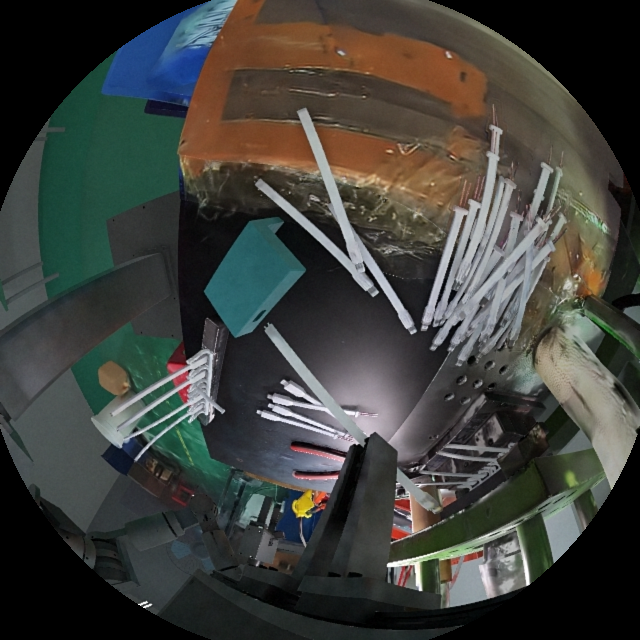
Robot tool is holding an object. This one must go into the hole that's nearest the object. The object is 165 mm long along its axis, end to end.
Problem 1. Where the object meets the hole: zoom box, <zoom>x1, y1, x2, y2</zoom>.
<zoom>230, 290, 330, 390</zoom>
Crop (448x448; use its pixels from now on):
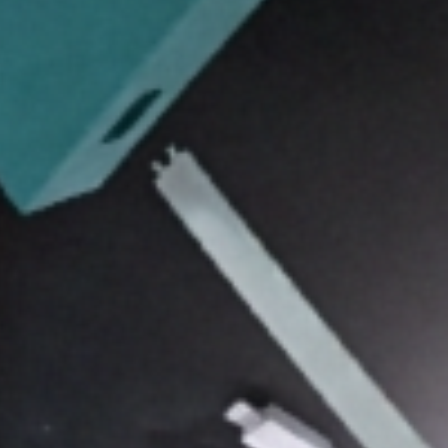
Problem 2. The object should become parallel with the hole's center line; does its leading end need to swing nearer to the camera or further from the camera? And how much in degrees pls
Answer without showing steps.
nearer, 5°
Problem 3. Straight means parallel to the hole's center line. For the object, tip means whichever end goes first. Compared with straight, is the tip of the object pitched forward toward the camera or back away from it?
The tip is pitched back away from the camera.
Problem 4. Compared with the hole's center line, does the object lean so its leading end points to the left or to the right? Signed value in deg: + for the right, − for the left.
-1
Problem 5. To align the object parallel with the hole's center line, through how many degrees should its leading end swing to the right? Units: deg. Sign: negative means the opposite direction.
+1
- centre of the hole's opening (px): [131, 116]
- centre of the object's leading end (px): [161, 155]
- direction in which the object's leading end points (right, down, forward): [-0.66, -0.73, 0.20]
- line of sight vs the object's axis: 71°
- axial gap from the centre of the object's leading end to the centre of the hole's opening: 6.0 mm
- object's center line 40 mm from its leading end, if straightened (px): [356, 399]
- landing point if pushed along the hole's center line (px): [134, 120]
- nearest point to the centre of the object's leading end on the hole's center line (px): [158, 152]
